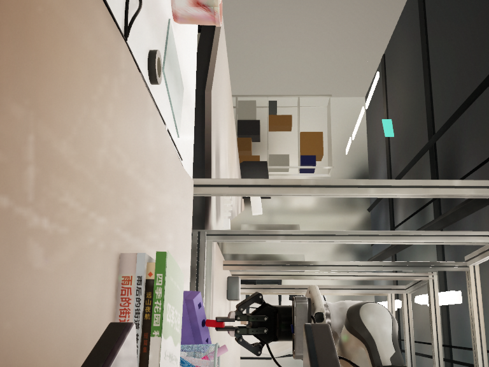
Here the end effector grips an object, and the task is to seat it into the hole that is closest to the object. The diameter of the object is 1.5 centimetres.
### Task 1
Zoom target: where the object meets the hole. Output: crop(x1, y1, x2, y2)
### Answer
crop(150, 267, 250, 367)
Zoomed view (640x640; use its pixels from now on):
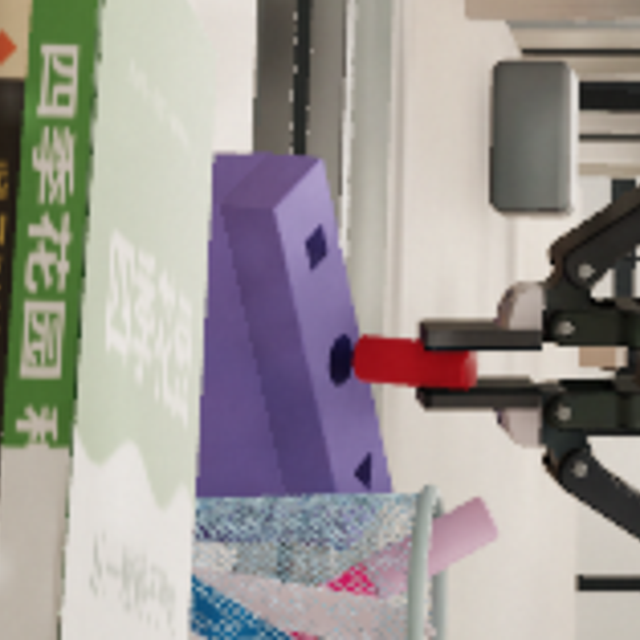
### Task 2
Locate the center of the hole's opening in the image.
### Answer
(341, 360)
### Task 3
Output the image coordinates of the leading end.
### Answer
(359, 357)
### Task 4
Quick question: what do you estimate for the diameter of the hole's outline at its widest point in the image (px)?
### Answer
52 px
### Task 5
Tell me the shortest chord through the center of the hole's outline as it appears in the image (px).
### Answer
24 px
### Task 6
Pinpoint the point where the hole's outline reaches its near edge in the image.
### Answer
(328, 358)
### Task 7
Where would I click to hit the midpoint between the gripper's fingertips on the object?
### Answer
(423, 365)
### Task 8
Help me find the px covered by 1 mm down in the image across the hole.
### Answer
3.1
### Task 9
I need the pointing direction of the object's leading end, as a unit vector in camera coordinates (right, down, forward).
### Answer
[-0.95, 0.00, 0.32]
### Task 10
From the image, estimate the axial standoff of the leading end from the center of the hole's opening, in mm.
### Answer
5.6 mm
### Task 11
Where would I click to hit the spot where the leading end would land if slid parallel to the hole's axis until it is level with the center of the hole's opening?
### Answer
(344, 355)
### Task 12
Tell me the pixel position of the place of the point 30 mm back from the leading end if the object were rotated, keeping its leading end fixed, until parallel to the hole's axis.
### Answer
(439, 367)
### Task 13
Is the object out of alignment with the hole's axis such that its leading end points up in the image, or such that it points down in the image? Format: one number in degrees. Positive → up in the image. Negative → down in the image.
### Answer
-2
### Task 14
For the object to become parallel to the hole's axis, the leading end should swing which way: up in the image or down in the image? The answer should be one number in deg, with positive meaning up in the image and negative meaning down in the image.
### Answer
2
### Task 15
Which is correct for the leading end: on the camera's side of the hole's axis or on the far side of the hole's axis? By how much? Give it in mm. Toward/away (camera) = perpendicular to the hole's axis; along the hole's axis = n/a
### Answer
Can't tell exactly from this view: somewhere between 7.0 mm to the camera's side and 5.0 mm to the far side. I'd look again from closer, or from another side.
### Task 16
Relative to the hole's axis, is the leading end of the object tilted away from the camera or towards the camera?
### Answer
towards
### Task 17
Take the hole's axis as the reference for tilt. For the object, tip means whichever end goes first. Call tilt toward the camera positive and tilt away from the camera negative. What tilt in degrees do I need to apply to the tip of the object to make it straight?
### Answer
-7°
